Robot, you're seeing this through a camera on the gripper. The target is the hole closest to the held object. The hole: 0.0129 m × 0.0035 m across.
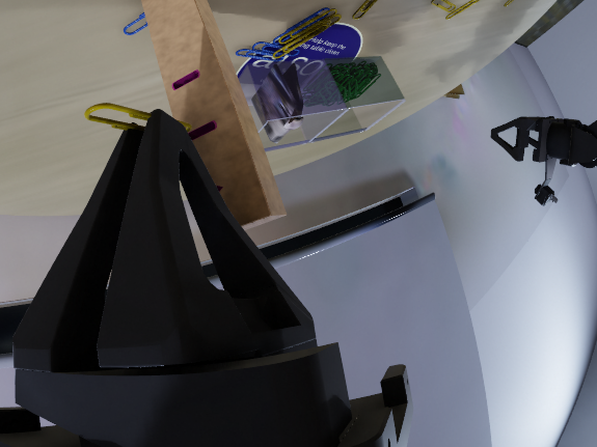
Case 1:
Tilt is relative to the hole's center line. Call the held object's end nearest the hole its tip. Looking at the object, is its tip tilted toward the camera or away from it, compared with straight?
away

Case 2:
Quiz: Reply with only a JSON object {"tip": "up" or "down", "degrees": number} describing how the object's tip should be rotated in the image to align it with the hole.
{"tip": "down", "degrees": 4.6}

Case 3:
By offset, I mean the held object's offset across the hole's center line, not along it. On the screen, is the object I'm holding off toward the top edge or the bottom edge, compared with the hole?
bottom
